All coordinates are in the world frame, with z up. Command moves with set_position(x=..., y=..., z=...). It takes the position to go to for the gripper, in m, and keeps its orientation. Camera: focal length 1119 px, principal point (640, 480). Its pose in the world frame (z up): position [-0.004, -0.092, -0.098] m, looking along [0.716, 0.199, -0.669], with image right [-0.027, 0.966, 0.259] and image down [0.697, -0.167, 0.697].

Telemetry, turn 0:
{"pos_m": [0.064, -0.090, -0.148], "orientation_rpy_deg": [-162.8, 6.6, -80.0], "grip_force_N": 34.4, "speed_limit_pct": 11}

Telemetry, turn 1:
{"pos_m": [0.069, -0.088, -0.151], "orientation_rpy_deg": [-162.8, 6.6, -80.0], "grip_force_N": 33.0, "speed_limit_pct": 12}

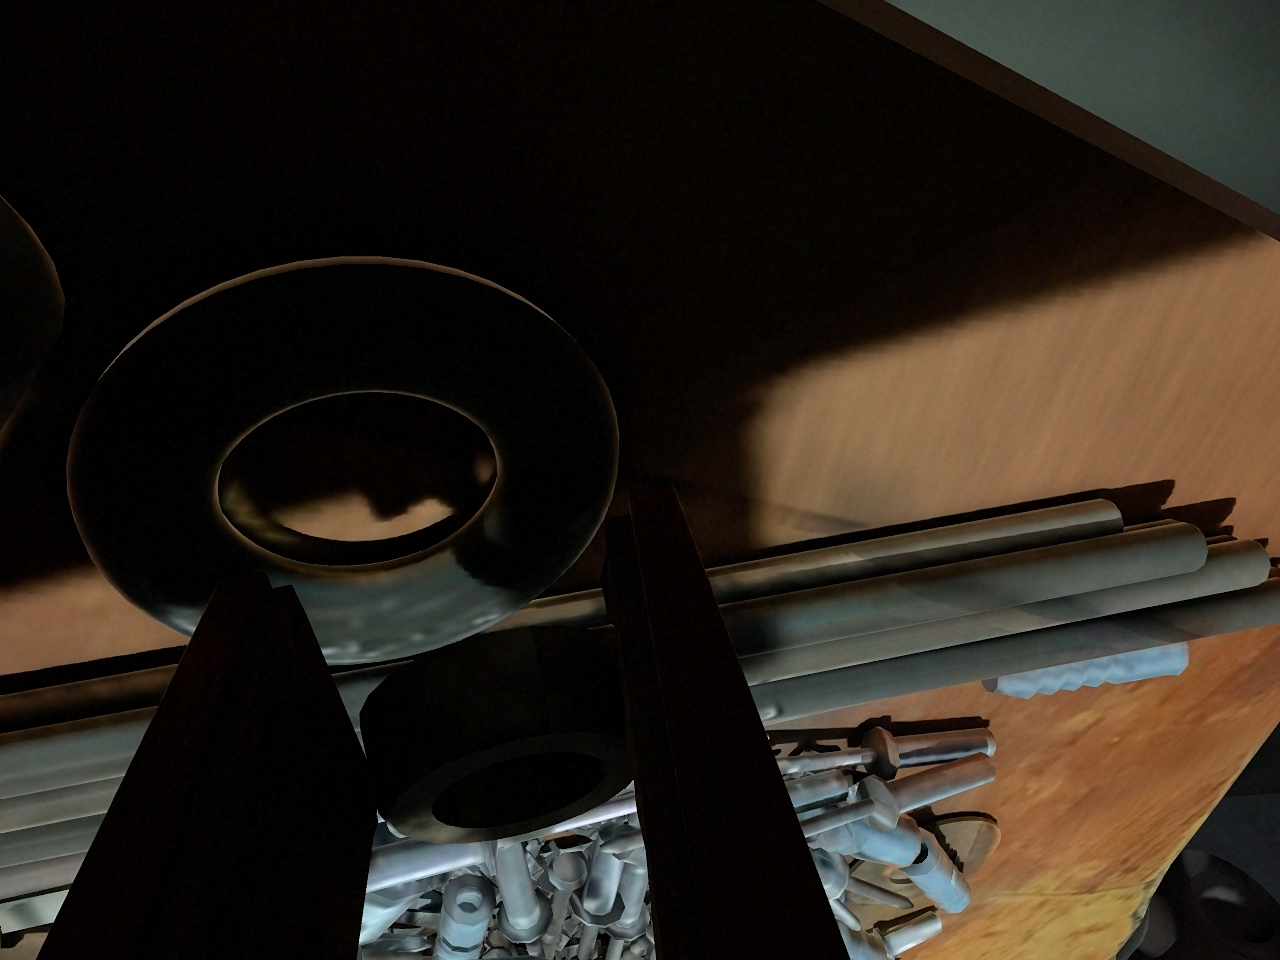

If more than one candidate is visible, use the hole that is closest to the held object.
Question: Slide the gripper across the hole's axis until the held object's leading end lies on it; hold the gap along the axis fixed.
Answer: set_position(x=0.069, y=-0.097, z=-0.151)
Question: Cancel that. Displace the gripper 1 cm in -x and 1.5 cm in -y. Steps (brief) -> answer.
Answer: Now at [0.069, -0.088, -0.151]
Move by [-0.010, -0.015, 0.000]
x: 0.069 - 0.010 = 0.059
y: -0.088 - 0.015 = -0.103
z: -0.151 + 0.000 = -0.151
Answer: set_position(x=0.059, y=-0.103, z=-0.151)
